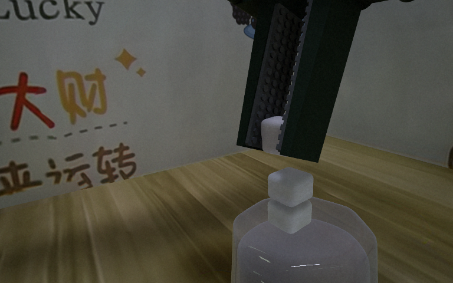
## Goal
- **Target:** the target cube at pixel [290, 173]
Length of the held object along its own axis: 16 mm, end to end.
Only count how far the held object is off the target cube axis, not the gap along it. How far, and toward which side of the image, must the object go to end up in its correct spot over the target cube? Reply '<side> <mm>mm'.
right 4mm
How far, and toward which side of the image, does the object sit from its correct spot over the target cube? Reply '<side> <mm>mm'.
left 4mm
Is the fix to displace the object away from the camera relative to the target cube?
No
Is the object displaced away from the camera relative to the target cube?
Yes
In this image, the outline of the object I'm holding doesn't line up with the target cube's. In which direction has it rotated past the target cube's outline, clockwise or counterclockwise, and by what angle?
Counterclockwise, 7°.
